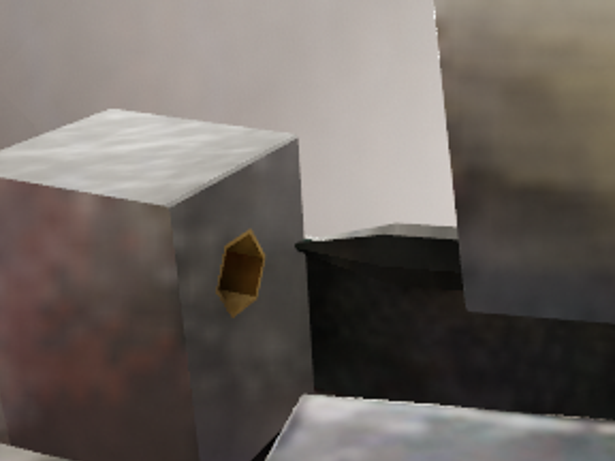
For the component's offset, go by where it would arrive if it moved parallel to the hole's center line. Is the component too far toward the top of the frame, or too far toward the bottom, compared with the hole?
Too far toward the top

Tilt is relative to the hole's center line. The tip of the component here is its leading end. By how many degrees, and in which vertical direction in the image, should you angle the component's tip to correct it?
5° up

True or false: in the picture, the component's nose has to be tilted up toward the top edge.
True

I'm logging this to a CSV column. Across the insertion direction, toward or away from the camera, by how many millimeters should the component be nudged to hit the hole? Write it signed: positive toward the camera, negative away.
2
